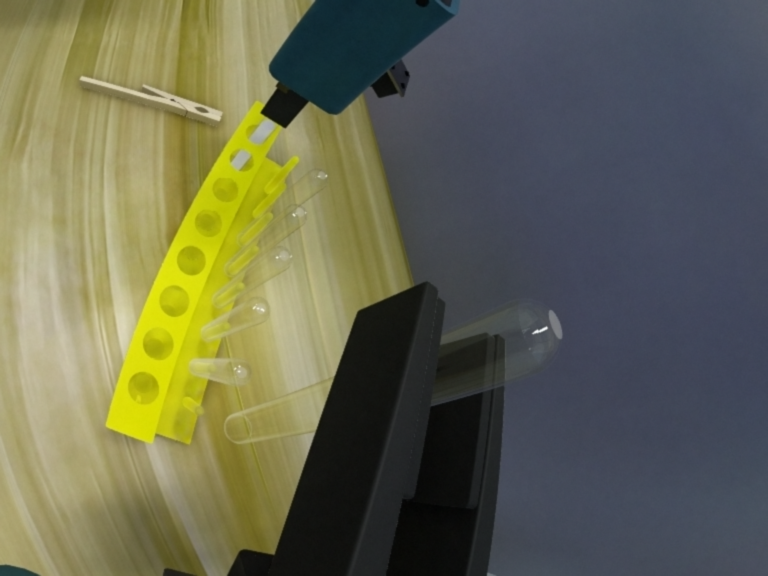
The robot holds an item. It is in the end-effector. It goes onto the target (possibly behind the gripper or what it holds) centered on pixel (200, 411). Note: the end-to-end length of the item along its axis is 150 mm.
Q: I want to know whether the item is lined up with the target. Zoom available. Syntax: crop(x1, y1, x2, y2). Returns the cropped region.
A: crop(170, 380, 270, 480)
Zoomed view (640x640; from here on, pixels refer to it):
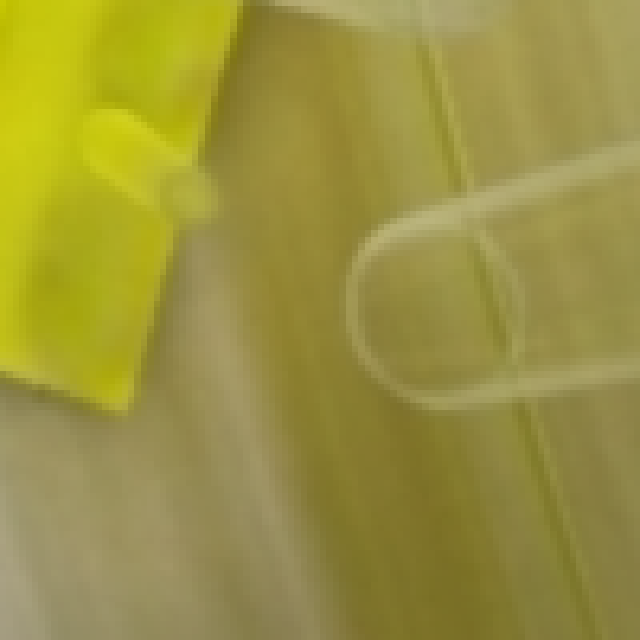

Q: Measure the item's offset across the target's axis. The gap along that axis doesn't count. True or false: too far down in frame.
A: False

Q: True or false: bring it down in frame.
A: True

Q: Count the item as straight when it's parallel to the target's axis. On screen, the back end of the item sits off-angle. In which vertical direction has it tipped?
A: Up

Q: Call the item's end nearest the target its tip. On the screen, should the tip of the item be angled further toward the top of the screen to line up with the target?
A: Yes

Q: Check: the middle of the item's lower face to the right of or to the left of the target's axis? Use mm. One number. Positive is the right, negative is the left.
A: 4.3

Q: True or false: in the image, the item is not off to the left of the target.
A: True

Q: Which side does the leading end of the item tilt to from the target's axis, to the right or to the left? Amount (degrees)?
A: left, 5 degrees

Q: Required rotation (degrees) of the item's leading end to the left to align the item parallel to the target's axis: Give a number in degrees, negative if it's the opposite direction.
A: -5

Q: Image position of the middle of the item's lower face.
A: (437, 310)

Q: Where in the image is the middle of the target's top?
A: (192, 202)

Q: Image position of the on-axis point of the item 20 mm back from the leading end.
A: (539, 286)

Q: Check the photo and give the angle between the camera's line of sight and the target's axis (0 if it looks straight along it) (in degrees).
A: 11 degrees

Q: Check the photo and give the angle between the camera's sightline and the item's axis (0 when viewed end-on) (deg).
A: 21 degrees

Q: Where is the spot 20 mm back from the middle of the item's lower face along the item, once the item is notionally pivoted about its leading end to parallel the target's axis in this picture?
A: (515, 354)

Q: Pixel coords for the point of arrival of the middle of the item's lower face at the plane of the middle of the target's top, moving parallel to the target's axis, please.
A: (231, 189)
